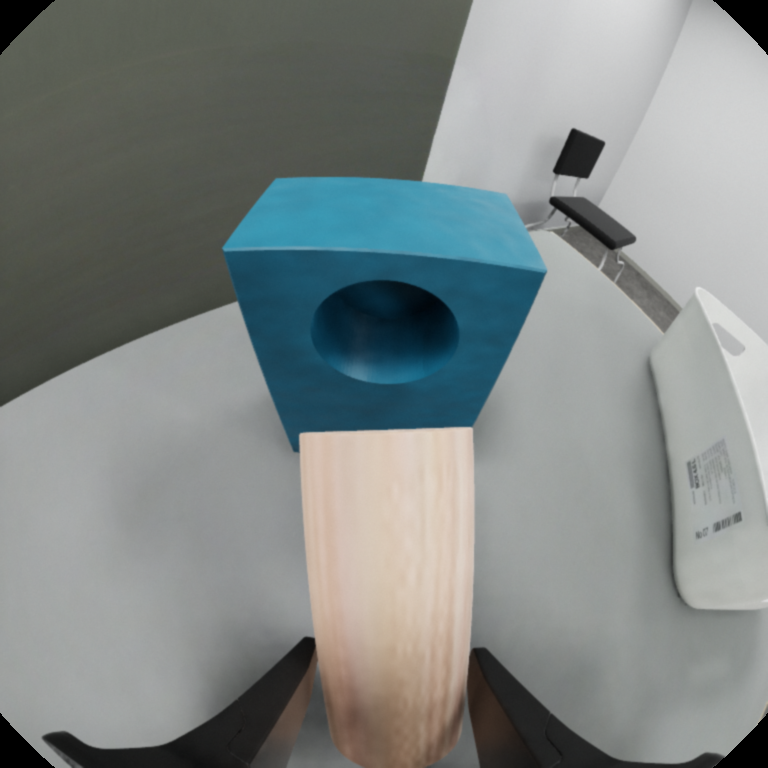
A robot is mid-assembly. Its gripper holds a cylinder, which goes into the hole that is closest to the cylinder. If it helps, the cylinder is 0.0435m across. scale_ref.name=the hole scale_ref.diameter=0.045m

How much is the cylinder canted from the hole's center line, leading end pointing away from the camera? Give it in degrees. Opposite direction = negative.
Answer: -29

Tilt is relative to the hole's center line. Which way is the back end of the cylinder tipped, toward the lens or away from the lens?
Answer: Away from the lens

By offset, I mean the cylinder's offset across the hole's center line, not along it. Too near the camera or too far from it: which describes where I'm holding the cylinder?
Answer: Too far from it.

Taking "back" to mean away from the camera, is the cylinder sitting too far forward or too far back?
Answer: too far back

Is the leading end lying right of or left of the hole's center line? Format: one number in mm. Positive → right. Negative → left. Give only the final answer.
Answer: 1.9

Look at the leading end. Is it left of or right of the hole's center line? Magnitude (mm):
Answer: 1.9 mm right

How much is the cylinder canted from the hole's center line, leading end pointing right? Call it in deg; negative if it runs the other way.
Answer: -5

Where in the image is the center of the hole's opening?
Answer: (384, 339)

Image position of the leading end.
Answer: (385, 430)

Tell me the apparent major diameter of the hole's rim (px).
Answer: 149

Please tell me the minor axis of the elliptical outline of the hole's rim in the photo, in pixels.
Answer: 103

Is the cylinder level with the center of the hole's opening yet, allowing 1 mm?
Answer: No

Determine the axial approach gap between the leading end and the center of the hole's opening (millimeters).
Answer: 30.0

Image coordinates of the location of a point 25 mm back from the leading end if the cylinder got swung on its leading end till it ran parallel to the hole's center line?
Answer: (380, 528)

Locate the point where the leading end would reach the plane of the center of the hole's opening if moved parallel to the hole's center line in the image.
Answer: (390, 343)
